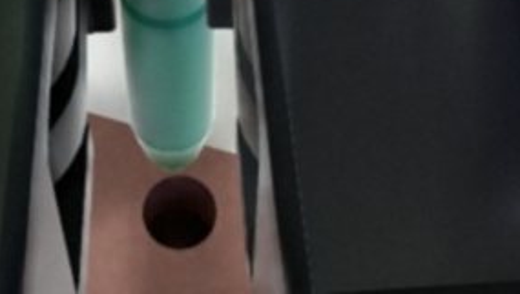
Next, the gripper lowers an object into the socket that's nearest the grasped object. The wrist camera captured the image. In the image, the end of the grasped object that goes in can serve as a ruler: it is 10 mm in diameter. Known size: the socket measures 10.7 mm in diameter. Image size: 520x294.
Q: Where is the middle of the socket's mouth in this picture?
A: (179, 212)

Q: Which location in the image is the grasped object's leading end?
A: (173, 161)

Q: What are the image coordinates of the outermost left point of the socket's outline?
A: (142, 210)

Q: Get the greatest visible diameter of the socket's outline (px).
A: 75 px

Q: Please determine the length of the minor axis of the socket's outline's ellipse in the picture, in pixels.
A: 74 px

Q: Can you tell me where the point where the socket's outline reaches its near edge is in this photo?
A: (177, 249)

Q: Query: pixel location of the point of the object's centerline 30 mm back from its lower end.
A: (168, 43)

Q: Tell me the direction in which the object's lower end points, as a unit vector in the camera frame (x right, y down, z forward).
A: [-0.02, 0.62, 0.78]

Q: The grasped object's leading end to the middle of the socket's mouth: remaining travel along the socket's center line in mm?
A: 34.8 mm

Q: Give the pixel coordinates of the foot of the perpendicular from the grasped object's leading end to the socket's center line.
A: (184, 131)

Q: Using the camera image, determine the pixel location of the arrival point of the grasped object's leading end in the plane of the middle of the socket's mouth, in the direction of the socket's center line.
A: (169, 238)

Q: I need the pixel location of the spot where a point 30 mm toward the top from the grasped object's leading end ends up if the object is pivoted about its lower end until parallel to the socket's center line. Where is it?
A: (177, 73)

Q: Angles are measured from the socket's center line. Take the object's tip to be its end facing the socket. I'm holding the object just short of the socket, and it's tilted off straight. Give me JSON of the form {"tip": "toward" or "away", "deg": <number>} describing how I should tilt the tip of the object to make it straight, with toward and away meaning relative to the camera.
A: {"tip": "away", "deg": 6}

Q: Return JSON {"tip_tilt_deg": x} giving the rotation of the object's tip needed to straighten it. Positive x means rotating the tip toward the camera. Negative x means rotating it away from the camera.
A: {"tip_tilt_deg": -6}

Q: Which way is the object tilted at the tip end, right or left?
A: Right

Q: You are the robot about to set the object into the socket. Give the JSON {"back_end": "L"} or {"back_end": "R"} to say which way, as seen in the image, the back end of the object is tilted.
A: {"back_end": "L"}

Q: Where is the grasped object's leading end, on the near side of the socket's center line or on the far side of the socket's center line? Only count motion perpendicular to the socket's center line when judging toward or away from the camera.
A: Near side

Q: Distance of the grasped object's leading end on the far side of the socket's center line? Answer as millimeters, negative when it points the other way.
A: -3.9
